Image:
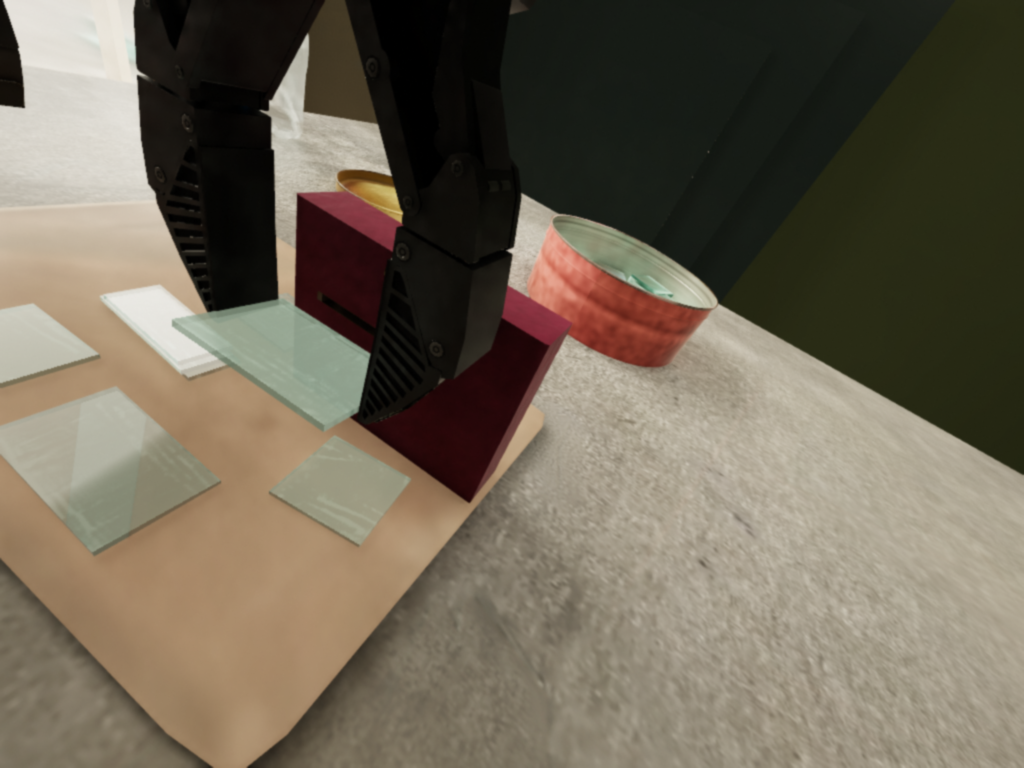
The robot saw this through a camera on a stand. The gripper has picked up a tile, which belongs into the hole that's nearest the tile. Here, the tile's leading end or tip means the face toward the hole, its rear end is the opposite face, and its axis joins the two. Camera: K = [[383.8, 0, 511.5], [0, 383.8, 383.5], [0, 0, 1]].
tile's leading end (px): [343, 339]
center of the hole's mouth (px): [376, 333]
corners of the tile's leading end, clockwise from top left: [282, 298], [408, 378], [406, 383], [282, 304]
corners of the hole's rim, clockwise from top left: [322, 293], [436, 368], [434, 376], [321, 301]
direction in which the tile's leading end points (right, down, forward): [0.38, -0.36, 0.85]
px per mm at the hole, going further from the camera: 1.4
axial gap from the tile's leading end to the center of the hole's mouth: 22 mm
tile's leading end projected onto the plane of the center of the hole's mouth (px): [378, 324]
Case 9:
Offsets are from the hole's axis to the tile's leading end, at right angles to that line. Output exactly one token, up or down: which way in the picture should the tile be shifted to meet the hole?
down
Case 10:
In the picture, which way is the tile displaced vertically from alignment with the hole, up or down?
Up
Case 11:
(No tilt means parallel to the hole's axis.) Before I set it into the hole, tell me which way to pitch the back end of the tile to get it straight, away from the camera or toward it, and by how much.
Away from the camera by 5°
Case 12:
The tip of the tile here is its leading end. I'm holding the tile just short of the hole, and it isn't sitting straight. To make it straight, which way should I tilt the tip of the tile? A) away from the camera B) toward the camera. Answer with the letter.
B
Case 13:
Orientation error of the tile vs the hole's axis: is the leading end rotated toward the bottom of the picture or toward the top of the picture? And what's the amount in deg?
down, 3°
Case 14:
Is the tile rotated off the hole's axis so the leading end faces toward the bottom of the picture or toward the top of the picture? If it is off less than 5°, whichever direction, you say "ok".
ok
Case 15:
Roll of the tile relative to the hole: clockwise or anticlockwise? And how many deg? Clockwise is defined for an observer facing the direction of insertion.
anticlockwise, 1°
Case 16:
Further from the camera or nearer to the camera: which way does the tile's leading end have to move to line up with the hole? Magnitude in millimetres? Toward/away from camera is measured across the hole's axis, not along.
further, 4 mm
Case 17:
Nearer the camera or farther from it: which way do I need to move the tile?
Farther from it.
